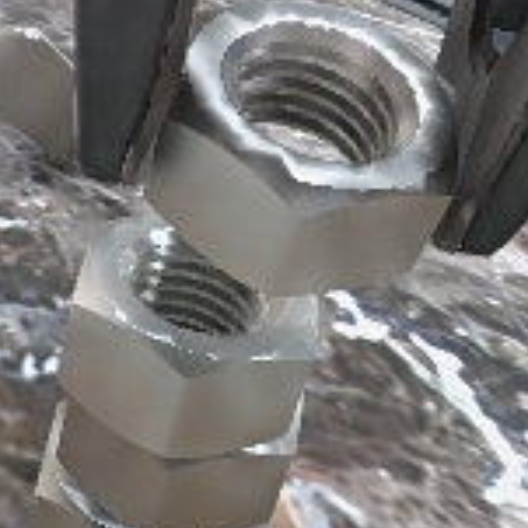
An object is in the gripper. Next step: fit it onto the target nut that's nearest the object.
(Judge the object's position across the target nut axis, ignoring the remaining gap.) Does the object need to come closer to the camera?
No.

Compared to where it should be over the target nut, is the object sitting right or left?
right

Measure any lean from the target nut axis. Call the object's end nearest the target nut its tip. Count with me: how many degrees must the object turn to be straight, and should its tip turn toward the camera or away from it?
15 degrees, toward the camera.

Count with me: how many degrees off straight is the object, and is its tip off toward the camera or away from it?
15 degrees, away from the camera.

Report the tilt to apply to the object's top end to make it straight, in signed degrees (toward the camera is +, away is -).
-15°
